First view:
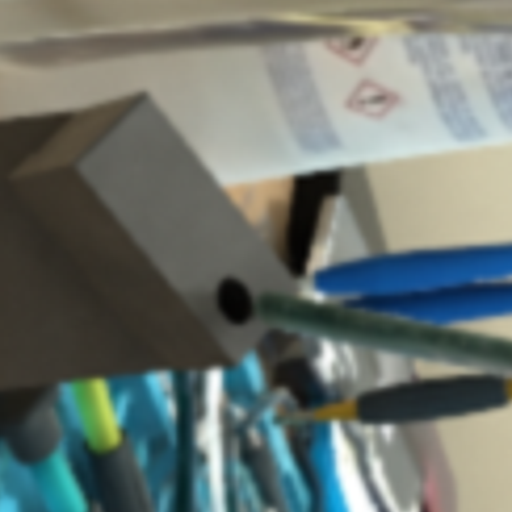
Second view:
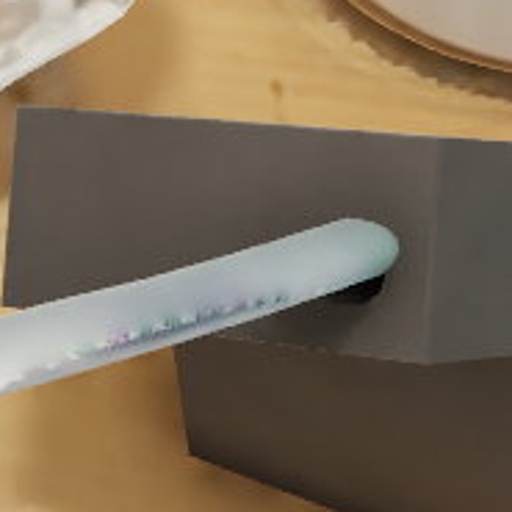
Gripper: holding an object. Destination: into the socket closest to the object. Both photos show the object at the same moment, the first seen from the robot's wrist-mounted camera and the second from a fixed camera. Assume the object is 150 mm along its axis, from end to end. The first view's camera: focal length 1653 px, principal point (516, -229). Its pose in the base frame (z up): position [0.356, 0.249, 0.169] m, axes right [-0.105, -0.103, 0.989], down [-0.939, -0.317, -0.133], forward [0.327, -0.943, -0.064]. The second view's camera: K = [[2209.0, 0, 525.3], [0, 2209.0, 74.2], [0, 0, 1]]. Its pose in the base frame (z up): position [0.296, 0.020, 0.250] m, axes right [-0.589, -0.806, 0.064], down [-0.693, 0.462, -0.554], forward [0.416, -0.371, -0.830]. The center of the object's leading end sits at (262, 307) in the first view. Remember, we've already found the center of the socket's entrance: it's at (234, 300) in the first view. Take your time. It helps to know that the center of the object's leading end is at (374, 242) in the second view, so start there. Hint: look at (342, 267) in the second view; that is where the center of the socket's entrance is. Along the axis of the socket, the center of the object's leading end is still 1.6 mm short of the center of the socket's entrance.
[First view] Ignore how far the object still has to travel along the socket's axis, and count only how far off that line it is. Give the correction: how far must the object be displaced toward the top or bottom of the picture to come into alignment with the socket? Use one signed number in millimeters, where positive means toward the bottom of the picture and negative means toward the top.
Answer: -1.4 mm
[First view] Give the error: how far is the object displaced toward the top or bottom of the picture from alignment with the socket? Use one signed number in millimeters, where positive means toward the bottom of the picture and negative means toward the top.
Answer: +1.4 mm
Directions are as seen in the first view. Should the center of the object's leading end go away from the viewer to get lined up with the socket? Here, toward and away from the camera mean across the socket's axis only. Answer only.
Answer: No
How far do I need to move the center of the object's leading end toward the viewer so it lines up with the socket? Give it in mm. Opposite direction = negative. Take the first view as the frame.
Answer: 4.3
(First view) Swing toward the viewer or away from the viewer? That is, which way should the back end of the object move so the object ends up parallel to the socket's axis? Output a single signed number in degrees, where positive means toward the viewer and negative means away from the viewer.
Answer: -3
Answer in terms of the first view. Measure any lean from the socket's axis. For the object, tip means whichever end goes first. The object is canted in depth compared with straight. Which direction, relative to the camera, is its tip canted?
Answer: Away from the camera
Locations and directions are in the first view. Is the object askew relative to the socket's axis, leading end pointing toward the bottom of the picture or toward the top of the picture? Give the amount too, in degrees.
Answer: Up, 9°
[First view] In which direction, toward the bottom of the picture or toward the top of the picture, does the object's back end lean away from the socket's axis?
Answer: Down
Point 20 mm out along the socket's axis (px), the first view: (303, 294)
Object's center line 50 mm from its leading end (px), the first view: (440, 349)
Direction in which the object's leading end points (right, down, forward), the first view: [-0.62, 0.13, 0.78]
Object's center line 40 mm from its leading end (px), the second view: (61, 345)
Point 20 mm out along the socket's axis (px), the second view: (184, 272)
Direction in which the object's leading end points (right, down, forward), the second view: [0.42, -0.09, 0.91]
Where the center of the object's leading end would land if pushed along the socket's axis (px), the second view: (385, 242)
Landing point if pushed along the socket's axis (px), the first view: (257, 307)
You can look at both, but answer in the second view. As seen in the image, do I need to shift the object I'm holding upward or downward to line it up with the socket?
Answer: downward
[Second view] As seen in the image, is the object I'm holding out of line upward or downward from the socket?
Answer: upward
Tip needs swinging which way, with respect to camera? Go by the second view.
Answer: Toward the camera.
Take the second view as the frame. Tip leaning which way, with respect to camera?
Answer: Away from the camera.
